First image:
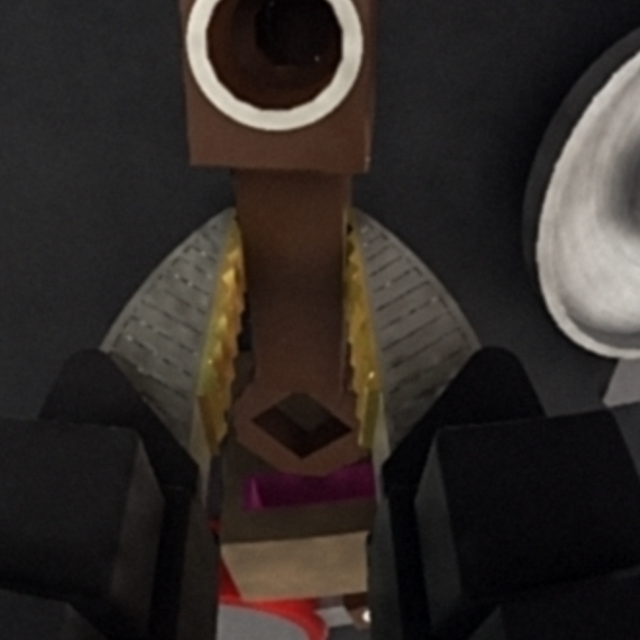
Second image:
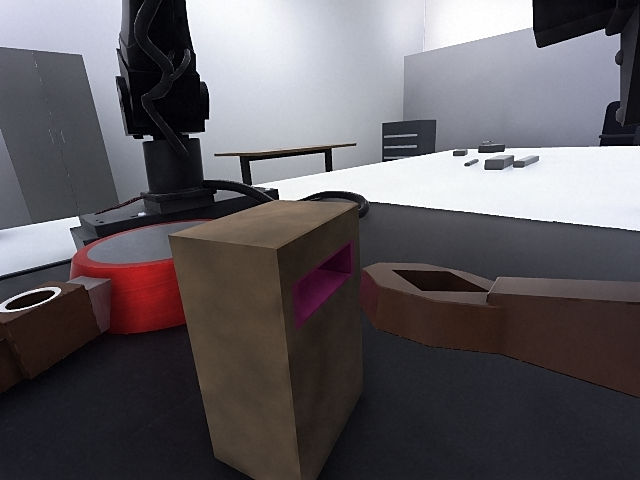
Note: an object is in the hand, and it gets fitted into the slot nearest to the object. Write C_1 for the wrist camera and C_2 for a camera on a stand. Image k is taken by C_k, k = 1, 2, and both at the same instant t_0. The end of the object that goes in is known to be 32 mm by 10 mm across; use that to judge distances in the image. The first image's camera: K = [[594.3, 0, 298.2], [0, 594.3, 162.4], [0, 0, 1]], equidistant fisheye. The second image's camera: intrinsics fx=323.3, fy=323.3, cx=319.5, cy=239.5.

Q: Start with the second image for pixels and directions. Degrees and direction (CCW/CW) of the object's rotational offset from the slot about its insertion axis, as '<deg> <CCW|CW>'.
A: 11 CW
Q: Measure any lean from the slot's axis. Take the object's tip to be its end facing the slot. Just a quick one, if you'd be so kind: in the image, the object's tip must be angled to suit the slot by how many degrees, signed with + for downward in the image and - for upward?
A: +5°
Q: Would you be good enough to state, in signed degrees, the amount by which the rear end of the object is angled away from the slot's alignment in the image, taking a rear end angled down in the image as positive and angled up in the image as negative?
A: +5°
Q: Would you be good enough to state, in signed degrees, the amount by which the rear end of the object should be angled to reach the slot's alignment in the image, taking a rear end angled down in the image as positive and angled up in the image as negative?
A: -5°
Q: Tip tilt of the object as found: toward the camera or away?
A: As found, the tip is tilted 5° away from the camera.
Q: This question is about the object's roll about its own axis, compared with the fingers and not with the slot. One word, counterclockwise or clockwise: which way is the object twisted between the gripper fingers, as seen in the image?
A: clockwise
